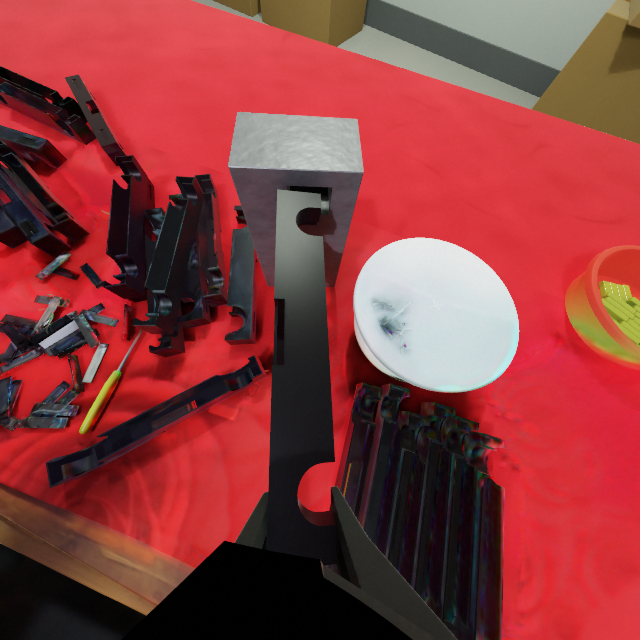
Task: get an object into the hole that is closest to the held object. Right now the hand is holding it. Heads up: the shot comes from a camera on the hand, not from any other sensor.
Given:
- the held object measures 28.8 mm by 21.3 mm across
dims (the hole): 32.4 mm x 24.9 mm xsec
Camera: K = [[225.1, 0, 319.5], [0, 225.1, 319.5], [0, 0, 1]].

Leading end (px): [298, 204]
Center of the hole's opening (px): [309, 201]
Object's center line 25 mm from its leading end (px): [298, 233]
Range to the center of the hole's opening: 19.3 cm
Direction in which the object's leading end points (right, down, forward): [-0.04, -0.94, 0.33]
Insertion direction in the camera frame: [-0.02, -0.94, 0.34]
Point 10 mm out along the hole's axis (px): [309, 211]
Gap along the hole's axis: 11.4 mm
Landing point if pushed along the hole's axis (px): [298, 192]
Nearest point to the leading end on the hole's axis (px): [309, 212]
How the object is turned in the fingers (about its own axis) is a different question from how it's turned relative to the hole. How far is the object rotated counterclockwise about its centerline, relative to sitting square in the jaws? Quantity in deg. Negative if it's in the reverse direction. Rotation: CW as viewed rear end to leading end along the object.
-5
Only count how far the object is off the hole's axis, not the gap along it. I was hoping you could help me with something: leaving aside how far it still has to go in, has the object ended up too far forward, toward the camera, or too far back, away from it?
forward
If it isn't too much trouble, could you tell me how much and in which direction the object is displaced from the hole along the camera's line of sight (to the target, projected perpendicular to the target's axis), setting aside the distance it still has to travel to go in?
7.2 mm toward the camera
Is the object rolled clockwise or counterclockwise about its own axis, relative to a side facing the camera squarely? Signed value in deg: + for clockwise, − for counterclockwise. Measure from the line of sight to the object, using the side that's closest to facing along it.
4
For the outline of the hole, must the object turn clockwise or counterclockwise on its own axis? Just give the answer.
Counterclockwise
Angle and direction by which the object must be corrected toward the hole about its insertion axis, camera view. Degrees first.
5° counterclockwise
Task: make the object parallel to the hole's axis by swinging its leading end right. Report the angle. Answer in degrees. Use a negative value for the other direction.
1
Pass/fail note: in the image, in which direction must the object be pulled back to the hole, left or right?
Right
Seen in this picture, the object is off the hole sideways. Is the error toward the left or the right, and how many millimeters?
Toward the left, 8.1 mm
